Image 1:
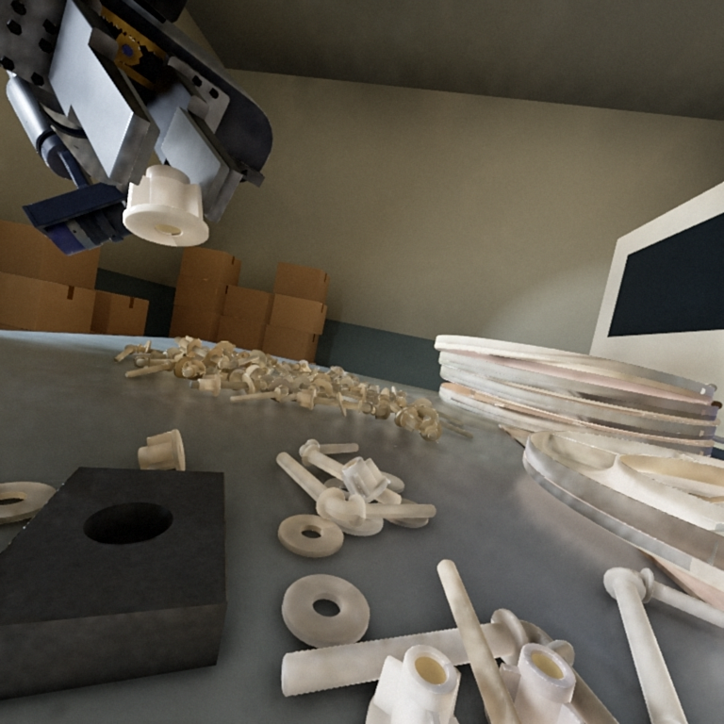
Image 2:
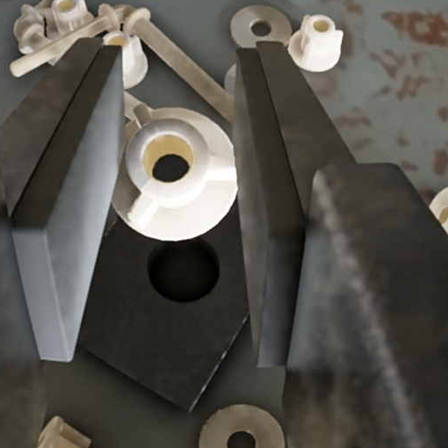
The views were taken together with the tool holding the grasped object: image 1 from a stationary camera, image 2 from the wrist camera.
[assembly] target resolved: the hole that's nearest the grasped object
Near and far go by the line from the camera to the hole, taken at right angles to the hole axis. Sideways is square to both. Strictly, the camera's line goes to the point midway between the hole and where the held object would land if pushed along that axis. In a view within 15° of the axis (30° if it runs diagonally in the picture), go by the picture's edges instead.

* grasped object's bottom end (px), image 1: (168, 230)
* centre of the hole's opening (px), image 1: (130, 521)
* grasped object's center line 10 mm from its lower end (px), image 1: (168, 201)
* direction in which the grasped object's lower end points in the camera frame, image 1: [0.04, 0.99, -0.10]
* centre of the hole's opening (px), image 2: (183, 267)
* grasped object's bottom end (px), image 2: (171, 174)
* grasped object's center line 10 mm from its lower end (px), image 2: (169, 166)
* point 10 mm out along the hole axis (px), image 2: (182, 259)
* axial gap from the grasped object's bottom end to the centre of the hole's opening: 95 mm
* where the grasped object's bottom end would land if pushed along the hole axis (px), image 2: (183, 288)
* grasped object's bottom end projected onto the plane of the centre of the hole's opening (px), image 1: (121, 511)
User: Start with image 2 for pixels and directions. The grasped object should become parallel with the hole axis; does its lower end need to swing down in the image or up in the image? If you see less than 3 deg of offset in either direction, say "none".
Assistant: down
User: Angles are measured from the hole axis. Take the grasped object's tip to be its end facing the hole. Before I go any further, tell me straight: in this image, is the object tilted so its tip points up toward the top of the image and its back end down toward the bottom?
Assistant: Yes
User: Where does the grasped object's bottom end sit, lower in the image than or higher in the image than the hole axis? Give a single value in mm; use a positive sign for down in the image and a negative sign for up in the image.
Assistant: 8
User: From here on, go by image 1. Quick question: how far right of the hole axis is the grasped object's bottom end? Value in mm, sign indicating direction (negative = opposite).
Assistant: -3
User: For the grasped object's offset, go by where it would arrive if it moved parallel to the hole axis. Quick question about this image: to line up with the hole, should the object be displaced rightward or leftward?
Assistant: It should be displaced rightward.
